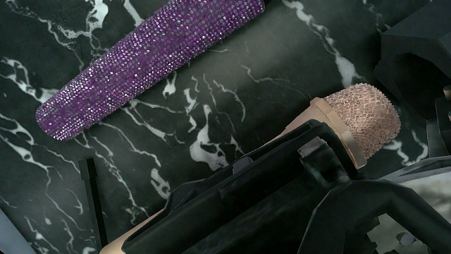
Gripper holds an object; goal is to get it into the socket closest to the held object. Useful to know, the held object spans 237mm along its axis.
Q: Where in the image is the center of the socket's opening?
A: (424, 92)
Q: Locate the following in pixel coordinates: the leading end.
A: (383, 104)
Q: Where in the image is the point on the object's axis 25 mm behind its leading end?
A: (346, 126)
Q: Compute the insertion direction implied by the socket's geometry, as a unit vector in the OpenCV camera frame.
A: [0.82, -0.54, -0.20]
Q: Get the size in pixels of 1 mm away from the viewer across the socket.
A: 0.9
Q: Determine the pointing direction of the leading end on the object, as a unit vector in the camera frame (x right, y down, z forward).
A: [0.82, -0.54, -0.19]
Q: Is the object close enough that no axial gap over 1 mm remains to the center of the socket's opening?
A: no
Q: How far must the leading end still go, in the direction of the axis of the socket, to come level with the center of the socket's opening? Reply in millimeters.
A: 17.4 mm
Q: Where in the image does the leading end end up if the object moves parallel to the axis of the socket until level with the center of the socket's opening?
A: (411, 88)
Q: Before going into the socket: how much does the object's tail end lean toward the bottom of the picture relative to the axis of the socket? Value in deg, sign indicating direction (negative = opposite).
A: 0.2
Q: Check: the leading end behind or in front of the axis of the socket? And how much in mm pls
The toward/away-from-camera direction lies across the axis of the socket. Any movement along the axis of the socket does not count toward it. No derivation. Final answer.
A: behind, 9.2 mm
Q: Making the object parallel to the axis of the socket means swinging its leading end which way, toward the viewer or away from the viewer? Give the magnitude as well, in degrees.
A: toward, 0.4 degrees
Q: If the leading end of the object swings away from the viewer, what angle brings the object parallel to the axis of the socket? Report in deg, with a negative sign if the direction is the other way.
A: -0.4
